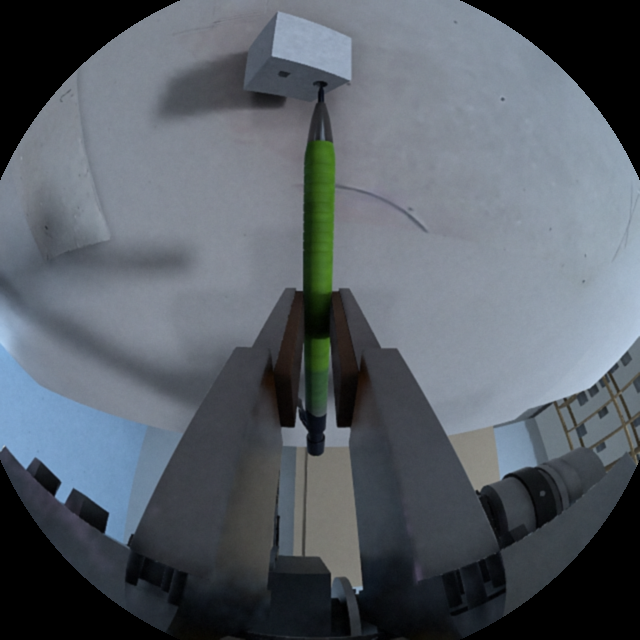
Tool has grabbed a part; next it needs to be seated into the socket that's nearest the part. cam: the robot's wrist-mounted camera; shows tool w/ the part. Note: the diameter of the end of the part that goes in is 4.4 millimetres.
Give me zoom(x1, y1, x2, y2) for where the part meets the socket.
zoom(270, 60, 370, 160)
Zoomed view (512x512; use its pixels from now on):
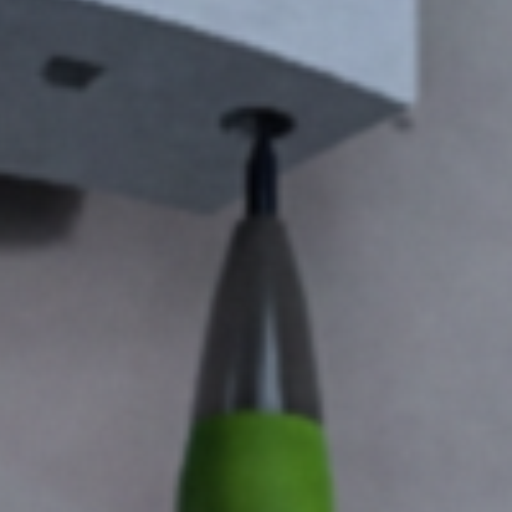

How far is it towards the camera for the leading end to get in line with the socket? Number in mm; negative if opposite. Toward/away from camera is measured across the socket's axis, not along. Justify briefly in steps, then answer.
Leading end at (263, 128), socket at (257, 123)
Gap along the axis ≈ 2.8 mm
Pushed straight in, it lands at (264, 96)
Its miss has a component of 27.2 px towards the camera
Scale that way ≈ 6.84 px/mm
Offset = 27.2 / 6.84 = 4.0 mm
So: -4.0

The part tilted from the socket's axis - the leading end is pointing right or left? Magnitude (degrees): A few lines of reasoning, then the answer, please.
Leading end at (263, 128)
20 mm back along its center line: (256, 388)
If it were straight, that would be at (253, 390)
The difference has a component of 2.2 px right
At about 16.65 px/mm, that's 2.2 / 16.65 = 0.1 mm
Its rear end leans asin(0.1 / 20) = 0° that way
So: 0°

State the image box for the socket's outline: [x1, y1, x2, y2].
[219, 106, 296, 140]

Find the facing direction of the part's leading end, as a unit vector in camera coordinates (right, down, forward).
[0.02, -0.91, -0.41]

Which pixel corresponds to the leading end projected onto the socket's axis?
(256, 155)
